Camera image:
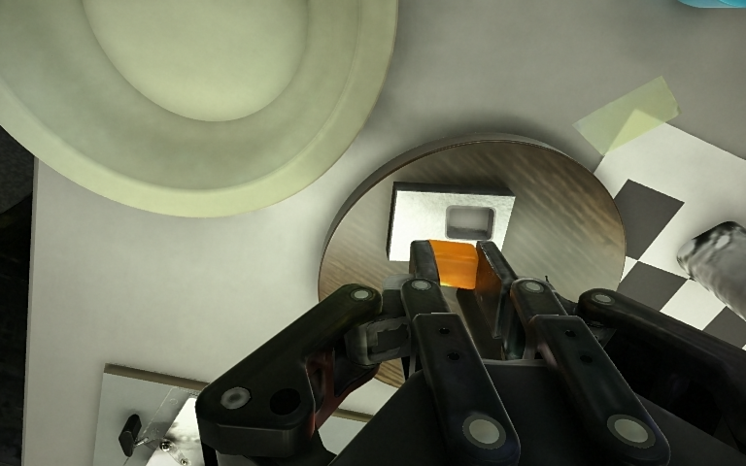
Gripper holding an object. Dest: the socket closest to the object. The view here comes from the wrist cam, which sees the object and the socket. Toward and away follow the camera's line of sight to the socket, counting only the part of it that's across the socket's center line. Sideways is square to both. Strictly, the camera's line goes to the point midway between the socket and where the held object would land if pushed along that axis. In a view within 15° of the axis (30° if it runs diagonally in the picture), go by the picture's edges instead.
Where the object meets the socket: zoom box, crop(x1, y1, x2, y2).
crop(330, 100, 540, 310)
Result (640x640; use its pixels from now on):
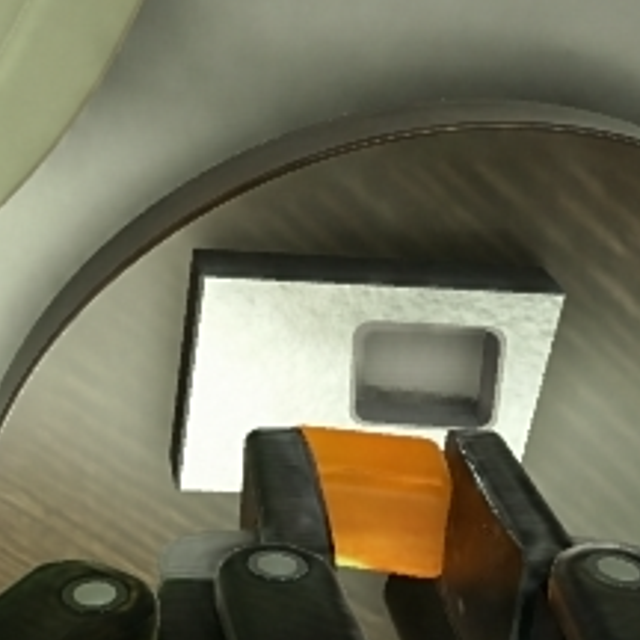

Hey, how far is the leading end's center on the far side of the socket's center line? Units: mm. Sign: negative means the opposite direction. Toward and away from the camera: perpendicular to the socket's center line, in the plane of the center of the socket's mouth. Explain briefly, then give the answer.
Leading end at (360, 474), socket at (426, 378)
Gap along the axis ≈ 27.6 mm
Pushed straight in, it lands at (320, 381)
Its miss has a component of 44.4 px nearer to the camera
Scale that way ≈ 5.5 px/mm
Offset = 44.4 / 5.5 = 8.1 mm
Answer: -8.1

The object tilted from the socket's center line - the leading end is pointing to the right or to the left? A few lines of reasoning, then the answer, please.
Leading end at (360, 474)
10 mm back along its center line: (364, 517)
If it were straight, that would be at (377, 515)
The difference has a component of 12.5 px to the left
At about 7.76 px/mm, that's 12.5 / 7.76 = 1.6 mm
Its back end leans asin(1.6 / 10) = 9° that way, so its leading end points to the right
Answer: right

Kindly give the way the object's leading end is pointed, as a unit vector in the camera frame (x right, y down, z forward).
[0.09, -0.52, 0.85]

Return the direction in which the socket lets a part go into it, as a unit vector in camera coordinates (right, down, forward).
[-0.07, -0.48, 0.87]
